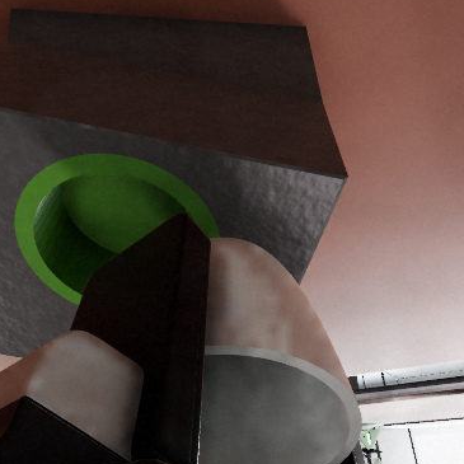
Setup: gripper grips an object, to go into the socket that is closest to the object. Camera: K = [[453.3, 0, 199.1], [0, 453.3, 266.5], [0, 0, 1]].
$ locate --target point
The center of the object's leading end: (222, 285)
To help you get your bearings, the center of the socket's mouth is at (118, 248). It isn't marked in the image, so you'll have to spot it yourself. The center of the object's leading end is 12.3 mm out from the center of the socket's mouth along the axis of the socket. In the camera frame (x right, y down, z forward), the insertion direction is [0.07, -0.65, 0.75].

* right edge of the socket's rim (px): (201, 264)
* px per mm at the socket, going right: 4.1
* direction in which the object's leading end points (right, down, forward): [0.04, -0.63, 0.78]
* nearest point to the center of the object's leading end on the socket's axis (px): (107, 282)
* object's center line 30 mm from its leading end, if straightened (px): (216, 405)
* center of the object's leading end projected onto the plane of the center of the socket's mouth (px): (224, 251)

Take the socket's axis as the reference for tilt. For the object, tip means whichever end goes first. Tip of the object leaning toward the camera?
No

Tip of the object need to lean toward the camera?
Yes

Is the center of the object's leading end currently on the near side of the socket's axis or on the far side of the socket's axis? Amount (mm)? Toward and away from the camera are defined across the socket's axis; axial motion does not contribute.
near side, 5.5 mm

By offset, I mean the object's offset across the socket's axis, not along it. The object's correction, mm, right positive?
-25.5 mm

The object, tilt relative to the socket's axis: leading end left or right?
left
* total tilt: 2.8 degrees
